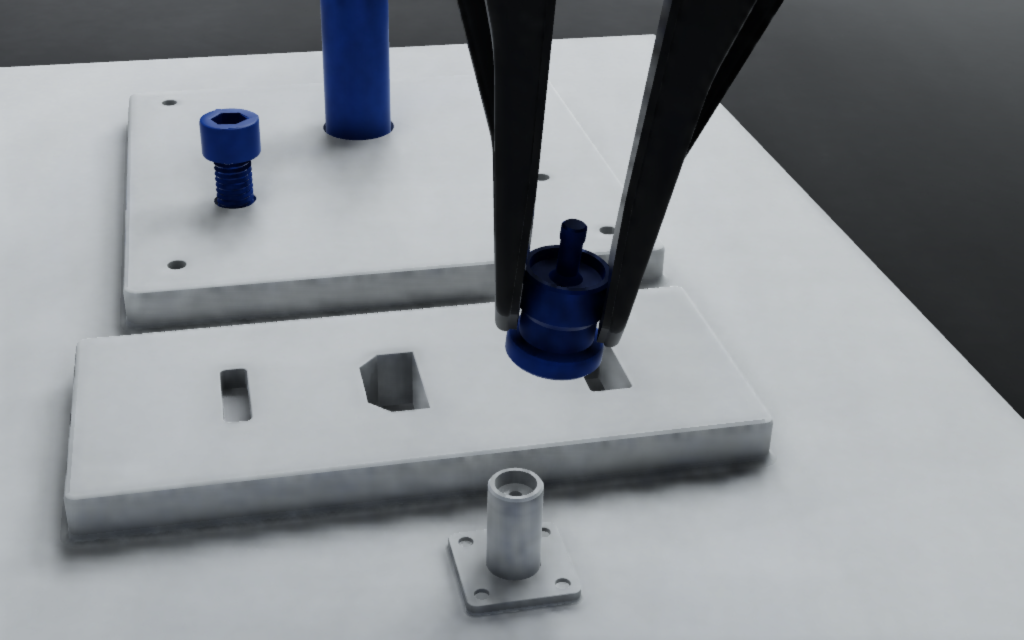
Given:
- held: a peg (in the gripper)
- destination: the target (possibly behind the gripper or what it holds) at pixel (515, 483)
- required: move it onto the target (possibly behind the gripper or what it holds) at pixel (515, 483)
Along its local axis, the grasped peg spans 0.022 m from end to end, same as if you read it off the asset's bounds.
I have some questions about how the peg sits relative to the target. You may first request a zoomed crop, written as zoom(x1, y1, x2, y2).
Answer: zoom(280, 110, 760, 590)
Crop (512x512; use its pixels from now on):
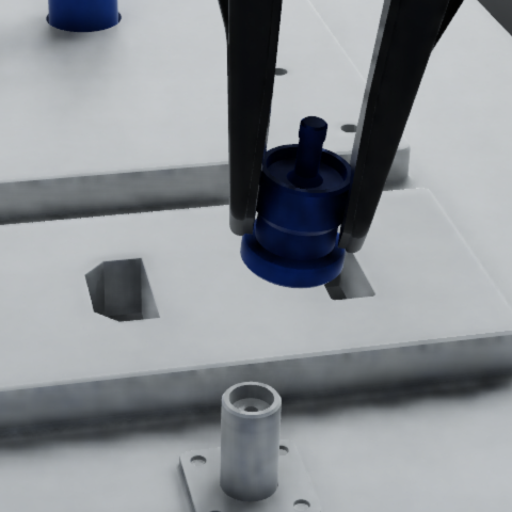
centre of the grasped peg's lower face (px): [291, 259]
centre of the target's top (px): [251, 398]
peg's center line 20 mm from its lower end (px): [312, 132]
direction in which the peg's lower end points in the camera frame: [-0.12, 0.83, 0.54]
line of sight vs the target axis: 53°
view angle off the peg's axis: 56°
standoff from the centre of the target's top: 18.3 mm
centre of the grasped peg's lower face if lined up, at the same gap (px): [255, 286]
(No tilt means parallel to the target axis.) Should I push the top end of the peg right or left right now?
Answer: Left
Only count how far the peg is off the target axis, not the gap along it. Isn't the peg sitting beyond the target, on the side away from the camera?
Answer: Yes
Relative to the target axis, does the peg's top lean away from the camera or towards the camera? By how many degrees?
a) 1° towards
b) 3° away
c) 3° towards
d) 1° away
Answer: c
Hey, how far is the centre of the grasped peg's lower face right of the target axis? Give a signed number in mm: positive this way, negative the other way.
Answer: 4.7
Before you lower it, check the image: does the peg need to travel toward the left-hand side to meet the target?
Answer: Yes
